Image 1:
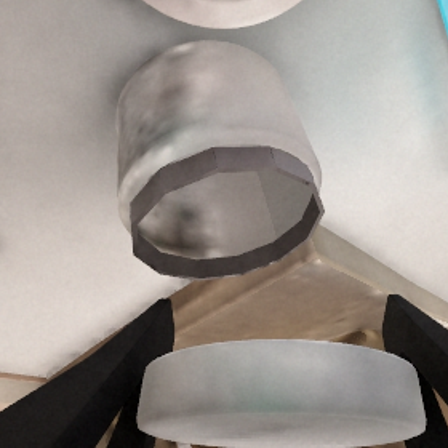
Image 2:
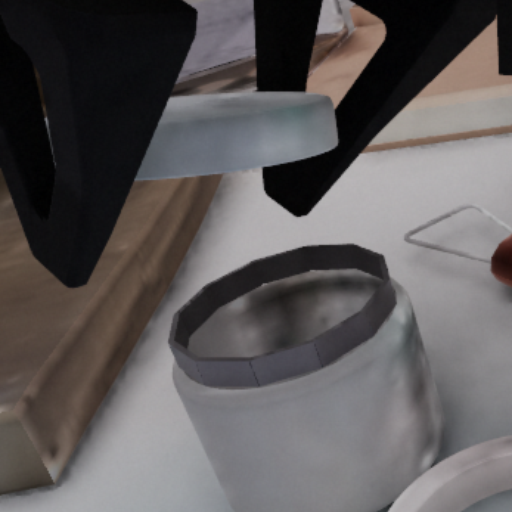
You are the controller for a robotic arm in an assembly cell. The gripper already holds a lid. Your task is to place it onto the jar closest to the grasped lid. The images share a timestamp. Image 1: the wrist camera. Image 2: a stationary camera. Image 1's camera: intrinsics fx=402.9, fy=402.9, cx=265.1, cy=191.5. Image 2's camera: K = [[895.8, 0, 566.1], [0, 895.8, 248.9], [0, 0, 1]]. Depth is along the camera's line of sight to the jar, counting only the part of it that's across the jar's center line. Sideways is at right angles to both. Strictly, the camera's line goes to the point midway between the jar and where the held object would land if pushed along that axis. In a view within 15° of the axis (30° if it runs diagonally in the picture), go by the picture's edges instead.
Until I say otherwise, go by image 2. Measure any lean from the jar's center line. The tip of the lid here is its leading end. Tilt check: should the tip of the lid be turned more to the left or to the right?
right
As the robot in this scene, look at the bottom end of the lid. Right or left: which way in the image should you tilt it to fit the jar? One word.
right
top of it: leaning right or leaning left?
right
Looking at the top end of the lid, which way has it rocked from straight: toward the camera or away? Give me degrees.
Away from the camera, 8.3°
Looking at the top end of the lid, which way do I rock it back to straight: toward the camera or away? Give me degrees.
Toward the camera, 8.3°
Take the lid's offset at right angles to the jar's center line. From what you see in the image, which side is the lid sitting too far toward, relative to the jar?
The left
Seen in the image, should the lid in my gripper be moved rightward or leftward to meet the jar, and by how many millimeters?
Rightward, 6 mm
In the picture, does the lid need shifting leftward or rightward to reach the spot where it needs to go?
It needs shifting rightward.
